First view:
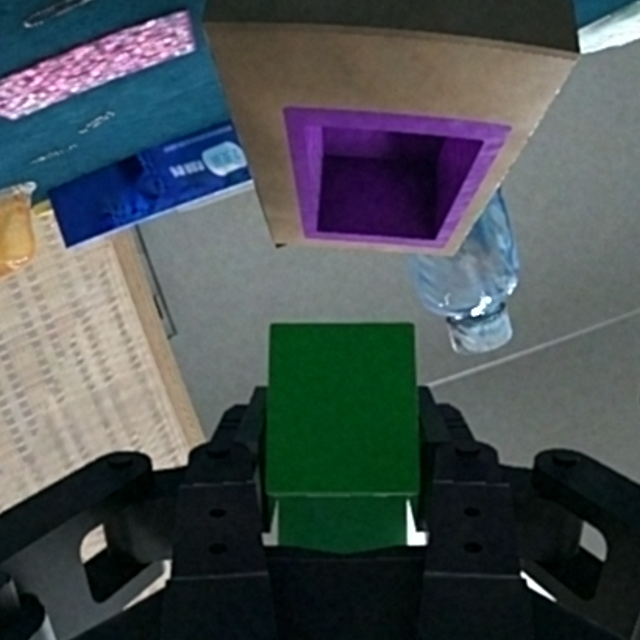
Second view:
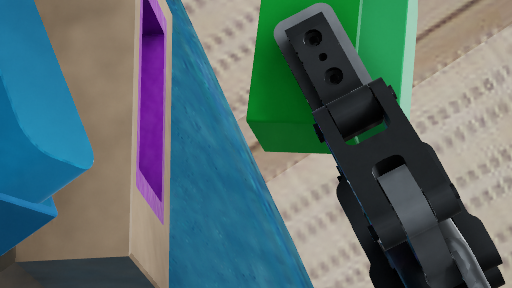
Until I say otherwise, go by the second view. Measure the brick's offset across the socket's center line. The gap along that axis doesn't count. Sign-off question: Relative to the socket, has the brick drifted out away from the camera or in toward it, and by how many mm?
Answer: Out away from the camera, 13.7 mm

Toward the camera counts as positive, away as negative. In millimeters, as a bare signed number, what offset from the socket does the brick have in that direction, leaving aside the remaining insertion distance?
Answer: -13.7

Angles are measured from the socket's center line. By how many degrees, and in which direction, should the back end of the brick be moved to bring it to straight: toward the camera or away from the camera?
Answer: 7.1°, away from the camera

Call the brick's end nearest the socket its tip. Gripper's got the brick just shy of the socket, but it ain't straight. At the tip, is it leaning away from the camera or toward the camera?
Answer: Away

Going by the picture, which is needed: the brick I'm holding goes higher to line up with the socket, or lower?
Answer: lower

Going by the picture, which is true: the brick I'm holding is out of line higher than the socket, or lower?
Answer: higher

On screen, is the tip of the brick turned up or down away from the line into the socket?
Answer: up

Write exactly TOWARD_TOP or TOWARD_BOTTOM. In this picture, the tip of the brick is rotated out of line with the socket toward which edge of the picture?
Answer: TOWARD_TOP

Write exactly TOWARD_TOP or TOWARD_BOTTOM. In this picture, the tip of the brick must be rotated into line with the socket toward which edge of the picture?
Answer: TOWARD_BOTTOM
